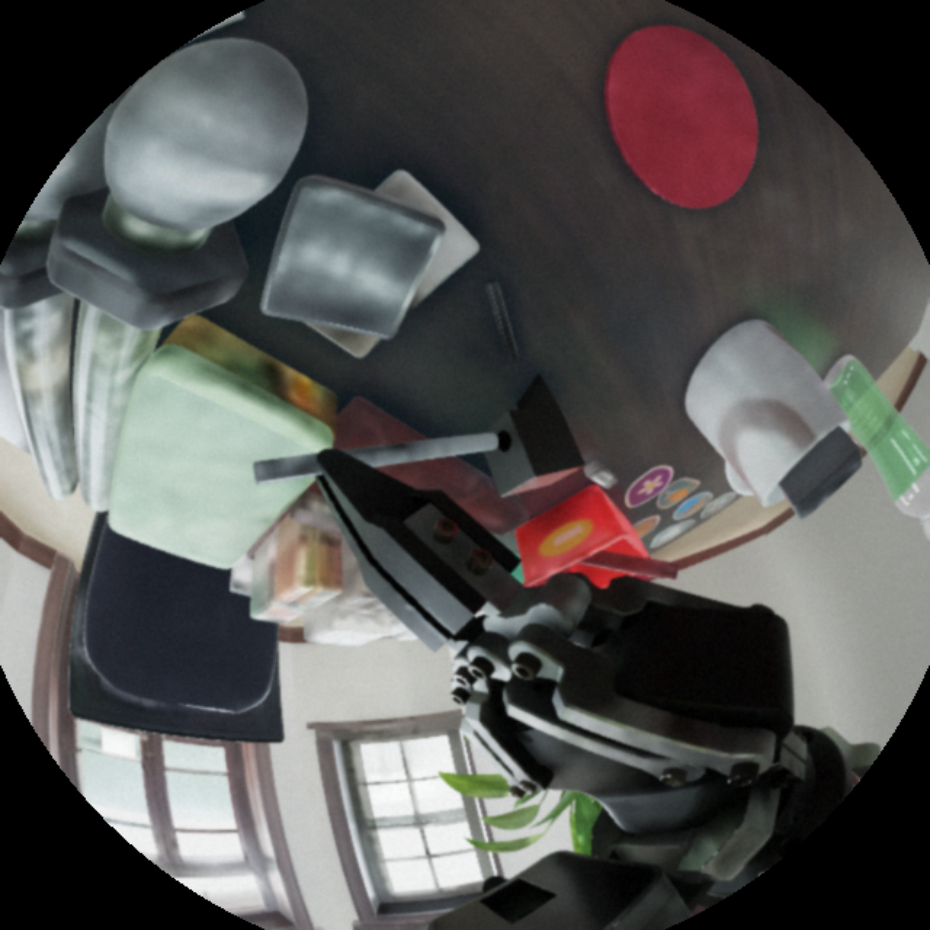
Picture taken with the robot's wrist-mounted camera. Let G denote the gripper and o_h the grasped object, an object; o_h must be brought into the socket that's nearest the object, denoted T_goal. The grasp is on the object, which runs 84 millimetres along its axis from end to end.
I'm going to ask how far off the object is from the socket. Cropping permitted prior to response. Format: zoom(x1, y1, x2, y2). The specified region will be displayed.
zoom(410, 360, 560, 510)
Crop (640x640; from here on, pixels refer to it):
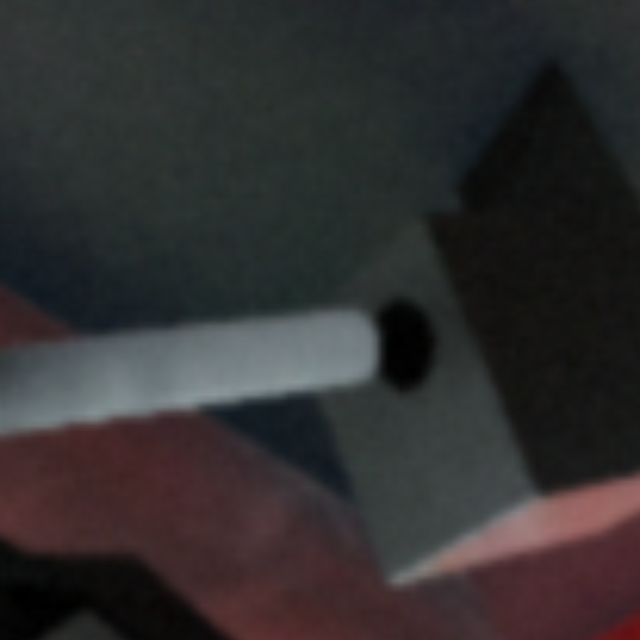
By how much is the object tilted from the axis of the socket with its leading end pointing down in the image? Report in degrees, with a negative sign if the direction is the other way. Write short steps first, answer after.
Leading end at [359, 345]
30 mm back along its center line: [62, 382]
If it were straight, that would be at [61, 382]
The difference has a component of 0.8 px down in the image
At about 13.01 px/mm, that's 0.8 / 13.01 = 0.1 mm
Its rear end leans asin(0.1 / 30) = 0° that way
Final answer: 0
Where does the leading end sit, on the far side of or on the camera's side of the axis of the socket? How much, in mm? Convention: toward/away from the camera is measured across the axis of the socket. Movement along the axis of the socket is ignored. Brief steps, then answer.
Leading end at [359, 345], socket at [402, 344]
Gap along the axis ≈ 8.4 mm
Pushed straight in, it lands at [429, 337]
Its miss has a component of 27.7 px towards the camera
Scale that way ≈ 7.2 px/mm
Offset = 27.7 / 7.2 = 3.8 mm
Final answer: Camera's side, 3.8 mm
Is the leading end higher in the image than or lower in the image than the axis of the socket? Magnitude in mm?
Higher, 0.4 mm
